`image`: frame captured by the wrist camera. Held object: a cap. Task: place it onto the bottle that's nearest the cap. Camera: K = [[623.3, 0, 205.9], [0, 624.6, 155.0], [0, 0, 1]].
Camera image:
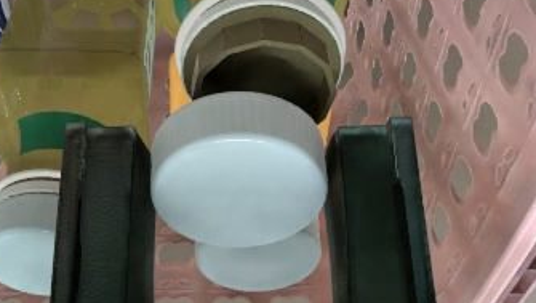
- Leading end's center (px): (237, 155)
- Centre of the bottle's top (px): (264, 98)
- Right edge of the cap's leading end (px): (323, 149)
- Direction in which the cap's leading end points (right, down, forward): [0.01, -0.73, 0.68]
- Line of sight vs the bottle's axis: 43°
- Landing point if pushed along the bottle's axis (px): (235, 120)
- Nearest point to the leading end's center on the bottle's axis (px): (267, 132)

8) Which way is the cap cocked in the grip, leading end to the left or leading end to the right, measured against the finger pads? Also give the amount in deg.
1° left

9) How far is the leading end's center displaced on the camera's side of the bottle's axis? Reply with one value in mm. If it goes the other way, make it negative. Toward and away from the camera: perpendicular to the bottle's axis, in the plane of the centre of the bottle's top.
-7

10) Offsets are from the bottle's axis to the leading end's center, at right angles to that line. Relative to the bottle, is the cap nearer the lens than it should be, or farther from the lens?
Farther

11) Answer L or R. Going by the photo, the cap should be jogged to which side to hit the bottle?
R

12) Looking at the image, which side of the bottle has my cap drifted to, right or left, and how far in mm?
Left, 7 mm
